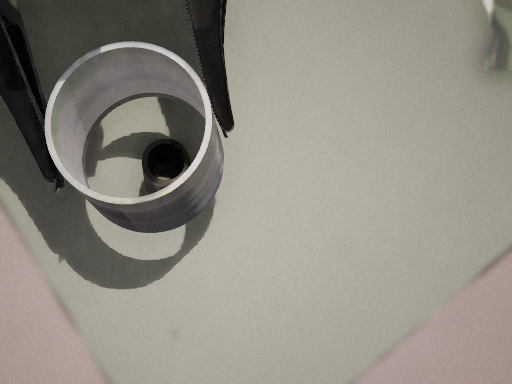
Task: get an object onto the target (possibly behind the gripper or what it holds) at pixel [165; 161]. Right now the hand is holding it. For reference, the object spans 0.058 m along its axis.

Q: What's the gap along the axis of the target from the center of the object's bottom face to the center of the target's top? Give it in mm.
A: Unclear when looking along the axis: probably 0 to 14 mm. A look from the side would help.
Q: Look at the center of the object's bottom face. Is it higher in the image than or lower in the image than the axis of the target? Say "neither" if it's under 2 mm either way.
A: neither
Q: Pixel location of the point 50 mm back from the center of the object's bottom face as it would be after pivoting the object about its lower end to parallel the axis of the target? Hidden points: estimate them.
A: (149, 128)
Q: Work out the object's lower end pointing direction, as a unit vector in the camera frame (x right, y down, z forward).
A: [0.04, 0.19, 0.98]
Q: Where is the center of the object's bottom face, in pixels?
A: (151, 161)
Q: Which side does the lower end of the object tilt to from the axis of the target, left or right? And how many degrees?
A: Right, 6°
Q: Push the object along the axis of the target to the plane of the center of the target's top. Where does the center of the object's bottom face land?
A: (152, 163)
